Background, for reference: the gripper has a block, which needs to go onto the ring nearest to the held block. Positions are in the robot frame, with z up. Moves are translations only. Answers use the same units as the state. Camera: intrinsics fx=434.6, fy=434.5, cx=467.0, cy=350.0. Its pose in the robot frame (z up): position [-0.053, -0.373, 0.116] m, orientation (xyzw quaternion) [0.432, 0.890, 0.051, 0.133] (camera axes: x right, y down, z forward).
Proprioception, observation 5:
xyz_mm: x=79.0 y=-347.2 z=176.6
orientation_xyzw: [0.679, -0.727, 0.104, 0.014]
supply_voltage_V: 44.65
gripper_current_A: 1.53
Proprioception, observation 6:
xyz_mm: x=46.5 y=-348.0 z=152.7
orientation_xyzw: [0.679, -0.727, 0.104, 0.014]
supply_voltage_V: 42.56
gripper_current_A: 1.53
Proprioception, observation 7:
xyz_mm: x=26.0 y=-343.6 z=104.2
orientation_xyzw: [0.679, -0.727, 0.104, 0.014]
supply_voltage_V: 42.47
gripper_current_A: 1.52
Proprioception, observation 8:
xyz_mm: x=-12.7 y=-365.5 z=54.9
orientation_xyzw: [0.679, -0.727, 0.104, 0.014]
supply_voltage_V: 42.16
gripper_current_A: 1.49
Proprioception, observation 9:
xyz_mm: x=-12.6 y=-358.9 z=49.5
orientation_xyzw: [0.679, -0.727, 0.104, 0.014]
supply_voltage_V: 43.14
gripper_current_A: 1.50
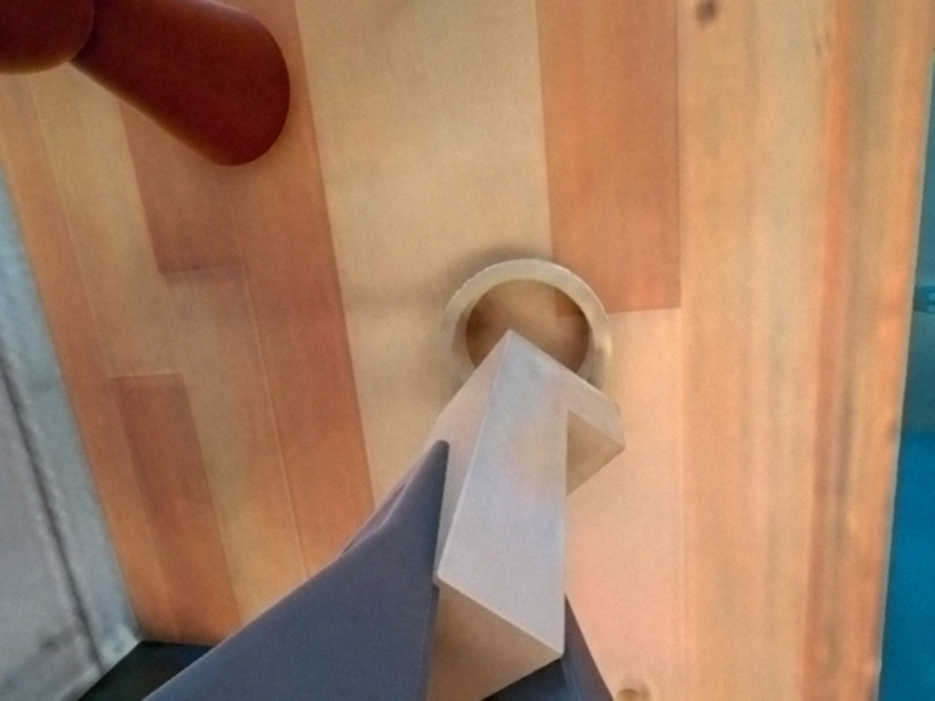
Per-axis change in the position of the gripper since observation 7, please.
x=-38.6 y=-15.3 z=-54.7

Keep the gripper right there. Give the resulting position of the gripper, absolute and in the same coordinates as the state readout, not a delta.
x=-12.6 y=-358.9 z=49.5

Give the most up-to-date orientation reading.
[0.679, -0.727, 0.104, 0.014]

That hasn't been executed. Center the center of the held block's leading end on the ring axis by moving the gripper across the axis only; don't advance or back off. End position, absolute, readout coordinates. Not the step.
x=-22.0 y=-367.5 z=49.5
